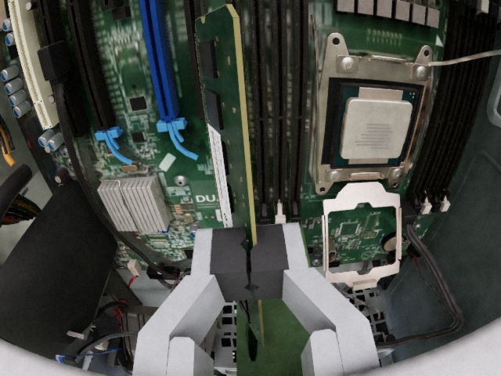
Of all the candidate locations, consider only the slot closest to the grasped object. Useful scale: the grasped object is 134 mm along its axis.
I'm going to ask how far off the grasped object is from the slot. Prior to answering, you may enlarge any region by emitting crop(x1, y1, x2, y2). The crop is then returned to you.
crop(120, 96, 400, 376)
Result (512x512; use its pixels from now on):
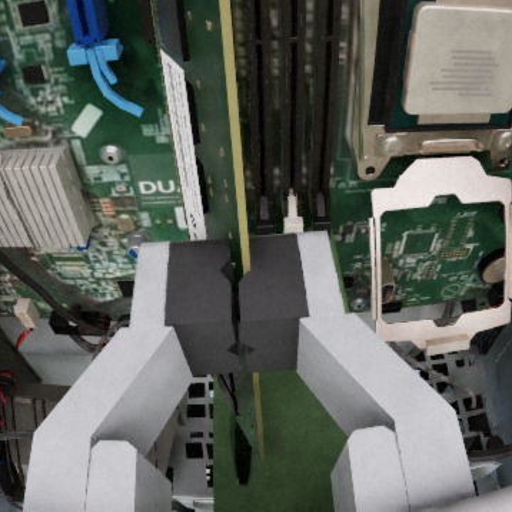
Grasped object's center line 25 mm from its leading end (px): [232, 376]
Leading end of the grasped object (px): [239, 420]
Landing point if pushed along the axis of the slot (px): [240, 429]
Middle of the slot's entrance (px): [240, 429]
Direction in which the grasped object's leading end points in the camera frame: [0.07, 0.84, 0.54]
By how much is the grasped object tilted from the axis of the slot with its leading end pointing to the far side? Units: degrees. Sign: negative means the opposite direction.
-7
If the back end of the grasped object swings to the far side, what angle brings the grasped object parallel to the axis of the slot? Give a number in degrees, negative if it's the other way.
-7
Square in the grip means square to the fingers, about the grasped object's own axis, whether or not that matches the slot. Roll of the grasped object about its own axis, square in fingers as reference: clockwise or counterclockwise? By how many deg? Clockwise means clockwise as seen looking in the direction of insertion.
23 deg counterclockwise
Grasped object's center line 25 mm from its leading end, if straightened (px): [233, 386]
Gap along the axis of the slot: 8.2 mm
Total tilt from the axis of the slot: 7 deg
